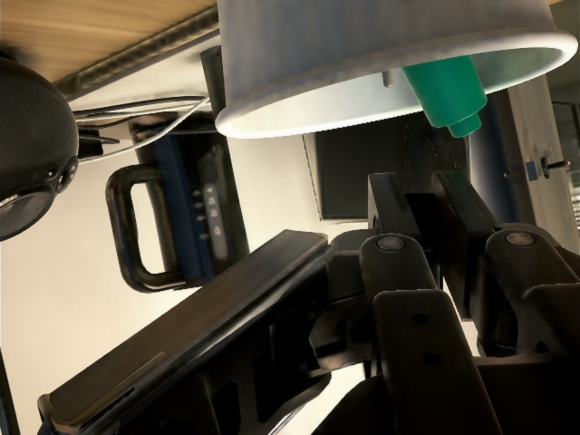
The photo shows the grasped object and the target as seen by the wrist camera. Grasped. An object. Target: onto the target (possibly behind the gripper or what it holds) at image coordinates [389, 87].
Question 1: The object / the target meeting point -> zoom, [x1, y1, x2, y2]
[280, 50, 480, 250]
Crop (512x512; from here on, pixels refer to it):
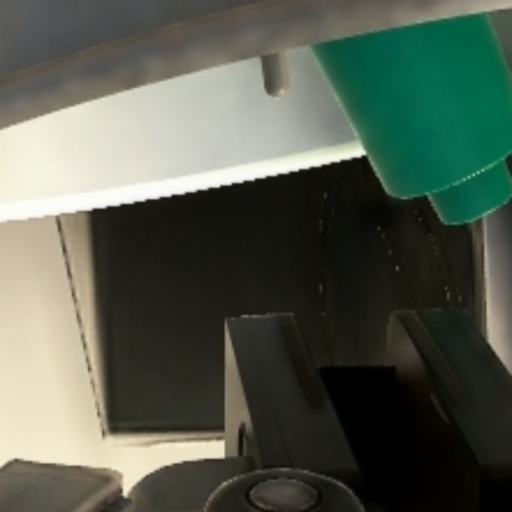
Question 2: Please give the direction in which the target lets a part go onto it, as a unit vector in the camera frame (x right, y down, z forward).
[-0.21, -0.98, -0.02]
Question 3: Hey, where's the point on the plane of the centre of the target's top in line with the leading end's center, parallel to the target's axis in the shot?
(281, 91)
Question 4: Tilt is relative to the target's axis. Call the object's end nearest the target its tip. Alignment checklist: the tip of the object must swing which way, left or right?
left
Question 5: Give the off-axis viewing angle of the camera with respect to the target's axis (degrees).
82 deg
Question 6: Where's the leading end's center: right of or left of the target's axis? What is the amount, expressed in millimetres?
Right, 0.3 mm
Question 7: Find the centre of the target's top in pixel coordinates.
(279, 96)
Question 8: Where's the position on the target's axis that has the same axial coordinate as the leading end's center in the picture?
(337, 367)
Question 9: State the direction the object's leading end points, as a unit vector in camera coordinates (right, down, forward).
[-0.04, -1.00, -0.05]
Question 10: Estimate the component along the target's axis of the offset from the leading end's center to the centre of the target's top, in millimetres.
28.0 mm
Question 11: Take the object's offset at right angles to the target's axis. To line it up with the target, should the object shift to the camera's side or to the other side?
the other side
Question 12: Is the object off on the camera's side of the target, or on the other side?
the camera's side
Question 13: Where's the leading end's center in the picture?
(340, 367)
